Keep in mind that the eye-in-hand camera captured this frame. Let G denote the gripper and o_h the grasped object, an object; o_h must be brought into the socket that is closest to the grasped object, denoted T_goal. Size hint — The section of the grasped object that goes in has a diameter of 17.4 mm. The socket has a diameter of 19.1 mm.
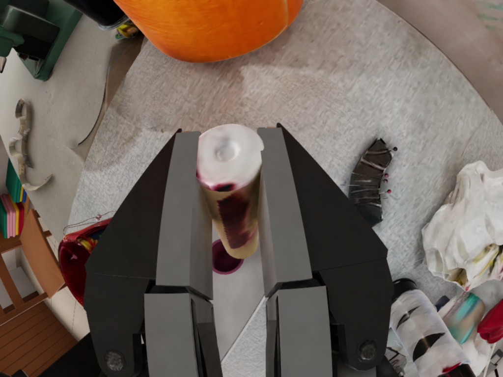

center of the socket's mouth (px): (225, 255)
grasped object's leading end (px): (241, 242)
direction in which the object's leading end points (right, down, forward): [0.01, 0.51, 0.86]
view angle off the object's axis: 17 degrees
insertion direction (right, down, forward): [0.02, 0.58, 0.82]
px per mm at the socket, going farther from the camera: 1.6
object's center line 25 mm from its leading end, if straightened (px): (237, 220)
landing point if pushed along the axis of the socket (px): (242, 252)

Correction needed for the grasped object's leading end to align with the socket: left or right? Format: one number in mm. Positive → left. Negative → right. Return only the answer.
10.2
